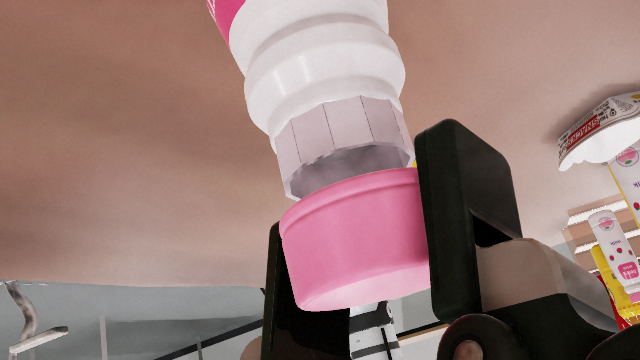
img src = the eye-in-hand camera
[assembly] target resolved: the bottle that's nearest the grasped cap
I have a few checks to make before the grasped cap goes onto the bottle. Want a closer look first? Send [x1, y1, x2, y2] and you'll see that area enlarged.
[240, 50, 510, 320]
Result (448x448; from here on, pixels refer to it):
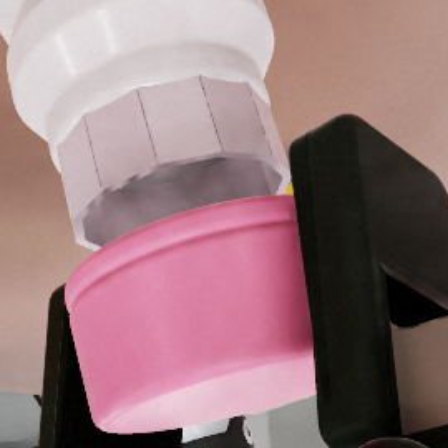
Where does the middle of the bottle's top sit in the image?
[182, 209]
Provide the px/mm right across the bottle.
6.7
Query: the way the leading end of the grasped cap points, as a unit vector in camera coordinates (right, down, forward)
[-0.22, -0.90, 0.38]
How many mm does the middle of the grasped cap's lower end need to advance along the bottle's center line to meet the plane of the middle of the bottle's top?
11.2 mm
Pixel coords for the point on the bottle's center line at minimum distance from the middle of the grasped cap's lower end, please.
[201, 278]
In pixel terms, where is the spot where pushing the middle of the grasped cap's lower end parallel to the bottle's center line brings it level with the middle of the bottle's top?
[185, 184]
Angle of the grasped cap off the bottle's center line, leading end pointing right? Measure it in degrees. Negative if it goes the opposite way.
0.5
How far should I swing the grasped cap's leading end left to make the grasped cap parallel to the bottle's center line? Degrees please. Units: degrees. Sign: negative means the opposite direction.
0.5
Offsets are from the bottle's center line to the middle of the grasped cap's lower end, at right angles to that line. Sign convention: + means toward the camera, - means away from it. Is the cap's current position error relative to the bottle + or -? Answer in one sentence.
The error is +.
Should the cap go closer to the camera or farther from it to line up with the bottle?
Farther
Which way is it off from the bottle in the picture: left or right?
Right
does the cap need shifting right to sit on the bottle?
no
